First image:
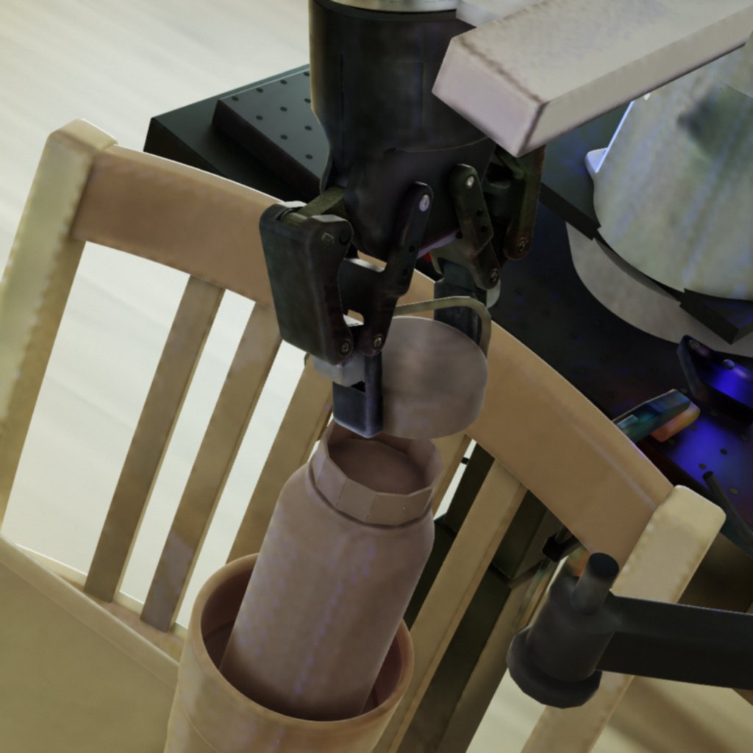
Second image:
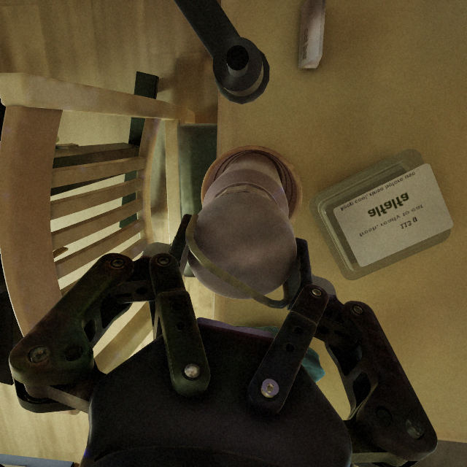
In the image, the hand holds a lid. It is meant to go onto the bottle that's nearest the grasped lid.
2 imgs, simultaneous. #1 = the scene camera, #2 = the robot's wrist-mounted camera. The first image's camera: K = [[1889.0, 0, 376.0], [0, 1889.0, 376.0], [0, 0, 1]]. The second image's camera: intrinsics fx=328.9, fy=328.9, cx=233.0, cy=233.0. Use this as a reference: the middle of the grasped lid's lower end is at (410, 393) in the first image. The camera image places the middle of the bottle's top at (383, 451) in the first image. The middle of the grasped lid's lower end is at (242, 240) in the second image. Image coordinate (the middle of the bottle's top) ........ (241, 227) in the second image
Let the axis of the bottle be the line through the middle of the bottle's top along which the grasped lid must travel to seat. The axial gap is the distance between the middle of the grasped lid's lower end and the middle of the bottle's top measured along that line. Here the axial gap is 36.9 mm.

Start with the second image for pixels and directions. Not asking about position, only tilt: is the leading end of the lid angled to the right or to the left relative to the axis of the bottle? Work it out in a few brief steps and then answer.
Leading end at (242, 240)
30 mm back along its center line: (240, 268)
If it were straight, that would be at (238, 259)
The difference has a component of 3.6 px to the right
At about 2.02 px/mm, that's 3.6 / 2.02 = 1.8 mm
Its back end leans asin(1.8 / 30) = 3° that way, so its leading end points to the left
Final answer: Left

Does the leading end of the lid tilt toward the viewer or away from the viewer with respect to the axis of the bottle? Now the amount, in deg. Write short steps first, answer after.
If it were straight, the lid would be seen about 19° from end-on
It's seen about 28° from end-on
Its back end leans 28 - 19 = 9° away from the viewer, so its leading end points toward the viewer
Final answer: Toward, 9°

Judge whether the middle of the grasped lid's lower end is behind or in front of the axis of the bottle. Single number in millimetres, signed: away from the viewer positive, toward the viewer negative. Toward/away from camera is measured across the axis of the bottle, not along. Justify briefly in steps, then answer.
The second image: leading end at (242, 240), bottle at (241, 227)
The first image: leading end at (410, 393), bottle at (383, 451)
Let g be the gap along the axis, d the offset away from the second image's camera, and s the offset to the right in the second image
s ≈ 2.1 mm
In the second image it looks 7.5 mm out along the axis: 0.28 g + 0.96 d - 0.02 s = 7.5
In the first image it looks 25.8 mm out along the axis: 0.76 g + 0.29 d - 0.58 s = 25.8
Solving: g = 36.6 mm, d = -2.8 mm
Final answer: -2.8
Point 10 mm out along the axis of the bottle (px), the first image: (389, 434)
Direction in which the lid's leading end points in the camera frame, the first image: [-0.11, 0.79, 0.60]
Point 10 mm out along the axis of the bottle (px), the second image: (240, 231)
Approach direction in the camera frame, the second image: [0.09, -0.30, 0.95]
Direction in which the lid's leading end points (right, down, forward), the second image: [0.06, -0.45, 0.89]
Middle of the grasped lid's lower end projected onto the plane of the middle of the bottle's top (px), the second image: (245, 223)
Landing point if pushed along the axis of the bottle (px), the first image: (385, 457)

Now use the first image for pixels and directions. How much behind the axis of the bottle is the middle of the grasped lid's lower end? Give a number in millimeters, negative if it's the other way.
-3.2
